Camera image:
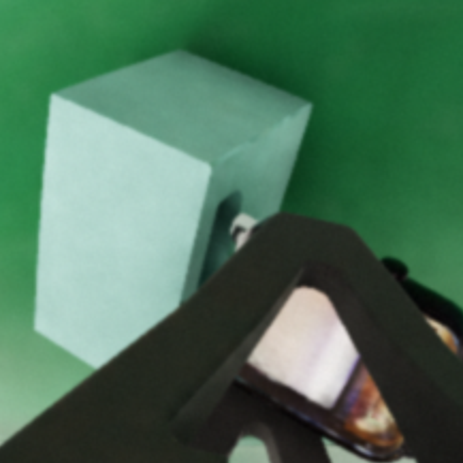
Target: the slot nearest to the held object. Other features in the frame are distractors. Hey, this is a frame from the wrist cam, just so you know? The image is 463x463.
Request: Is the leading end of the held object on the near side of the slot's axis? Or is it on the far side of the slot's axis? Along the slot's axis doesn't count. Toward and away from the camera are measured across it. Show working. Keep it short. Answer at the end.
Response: Leading end at (216, 276), slot at (211, 274)
Gap along the axis ≈ 2.6 mm
Pushed straight in, it lands at (205, 270)
Its miss has a component of 7.5 px to the near side
Scale that way ≈ 1.5 px/mm
Offset = 7.5 / 1.5 = 5.0 mm
=> Near side
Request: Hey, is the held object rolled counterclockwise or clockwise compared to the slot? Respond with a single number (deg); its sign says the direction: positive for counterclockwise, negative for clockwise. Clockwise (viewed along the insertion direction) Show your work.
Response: Across its leading end, its midline runs from (200, 329) to (234, 217)
Matched to the slot, that would run from (202, 327) to (233, 218)
So it's rolled about 3° clockwise
=> -3
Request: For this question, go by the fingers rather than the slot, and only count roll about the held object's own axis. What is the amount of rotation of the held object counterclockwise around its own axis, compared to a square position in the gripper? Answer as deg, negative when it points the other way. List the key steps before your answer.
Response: Across its leading end, its midline runs from (200, 329) to (234, 217)
Square in the fingers, that would run from (206, 324) to (229, 221)
So it's rolled about 9° clockwise
=> -9
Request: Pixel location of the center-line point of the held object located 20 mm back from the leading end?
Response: (306, 325)
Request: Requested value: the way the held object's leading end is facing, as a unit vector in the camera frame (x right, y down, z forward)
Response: [-0.85, -0.47, 0.23]
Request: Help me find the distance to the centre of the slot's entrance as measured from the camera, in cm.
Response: 13.4 cm
